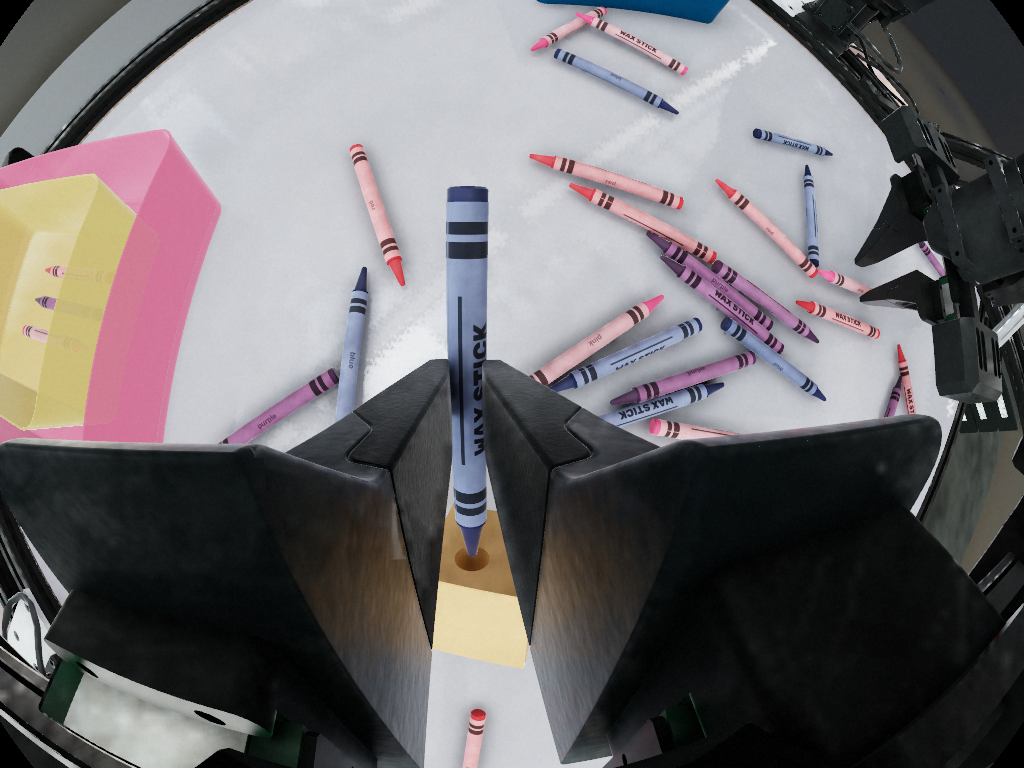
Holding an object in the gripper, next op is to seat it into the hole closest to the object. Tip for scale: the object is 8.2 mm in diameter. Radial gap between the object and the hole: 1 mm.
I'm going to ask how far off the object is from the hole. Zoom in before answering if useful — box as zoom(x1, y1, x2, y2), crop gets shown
zoom(370, 430, 540, 600)
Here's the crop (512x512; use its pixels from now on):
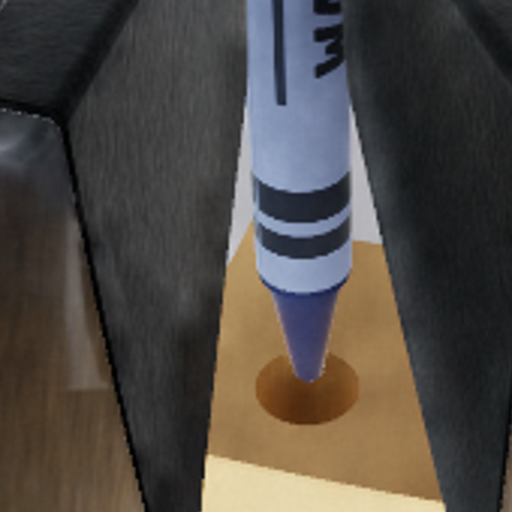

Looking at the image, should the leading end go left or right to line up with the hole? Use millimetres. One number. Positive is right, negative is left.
-0.2

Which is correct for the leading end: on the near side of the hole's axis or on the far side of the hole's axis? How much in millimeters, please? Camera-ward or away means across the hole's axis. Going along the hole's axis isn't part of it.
near side, 2.5 mm

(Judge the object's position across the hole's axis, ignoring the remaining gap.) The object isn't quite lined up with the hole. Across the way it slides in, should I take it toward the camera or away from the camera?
away
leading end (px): (308, 375)
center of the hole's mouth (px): (307, 386)
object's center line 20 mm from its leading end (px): (302, 212)
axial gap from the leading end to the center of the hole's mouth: 4.3 mm
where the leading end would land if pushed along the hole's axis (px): (310, 405)
